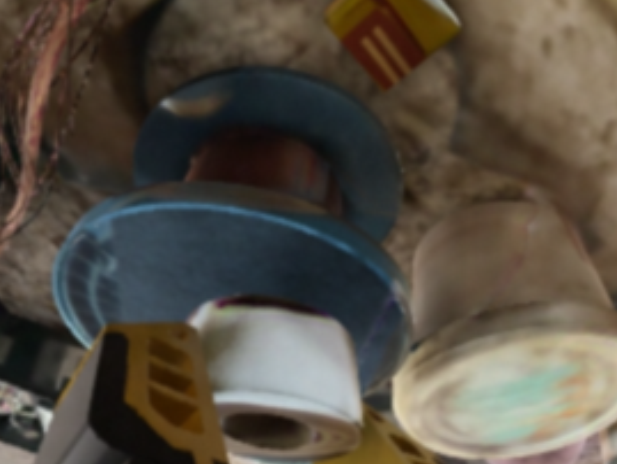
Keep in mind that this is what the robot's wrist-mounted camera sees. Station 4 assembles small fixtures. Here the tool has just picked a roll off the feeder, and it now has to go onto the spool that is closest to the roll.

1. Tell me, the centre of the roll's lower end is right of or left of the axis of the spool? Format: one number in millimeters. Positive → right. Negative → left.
14.1

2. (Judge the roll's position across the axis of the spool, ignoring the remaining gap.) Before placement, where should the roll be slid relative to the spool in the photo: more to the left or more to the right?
It should be slid more to the left.

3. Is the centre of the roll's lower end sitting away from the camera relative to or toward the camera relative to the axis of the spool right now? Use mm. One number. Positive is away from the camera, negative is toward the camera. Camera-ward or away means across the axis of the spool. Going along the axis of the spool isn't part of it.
-21.8

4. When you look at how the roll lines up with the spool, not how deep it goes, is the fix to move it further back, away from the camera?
Yes

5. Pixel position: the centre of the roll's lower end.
x=268, y=345

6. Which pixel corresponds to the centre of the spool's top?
x=227, y=333

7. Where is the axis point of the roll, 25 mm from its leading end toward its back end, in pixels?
x=257, y=419

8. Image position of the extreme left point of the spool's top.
x=63, y=298

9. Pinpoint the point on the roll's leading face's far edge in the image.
x=259, y=382

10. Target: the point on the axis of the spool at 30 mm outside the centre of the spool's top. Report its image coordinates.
x=212, y=409

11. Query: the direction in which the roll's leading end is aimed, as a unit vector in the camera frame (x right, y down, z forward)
[0.11, -0.73, 0.68]

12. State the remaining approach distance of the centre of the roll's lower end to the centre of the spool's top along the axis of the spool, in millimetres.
14.6 mm

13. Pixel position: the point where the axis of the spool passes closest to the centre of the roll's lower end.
x=220, y=369

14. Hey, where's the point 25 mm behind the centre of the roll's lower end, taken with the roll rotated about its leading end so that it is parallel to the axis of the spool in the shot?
x=257, y=419

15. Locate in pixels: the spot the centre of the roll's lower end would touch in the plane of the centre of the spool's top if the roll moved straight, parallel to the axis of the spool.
x=274, y=307
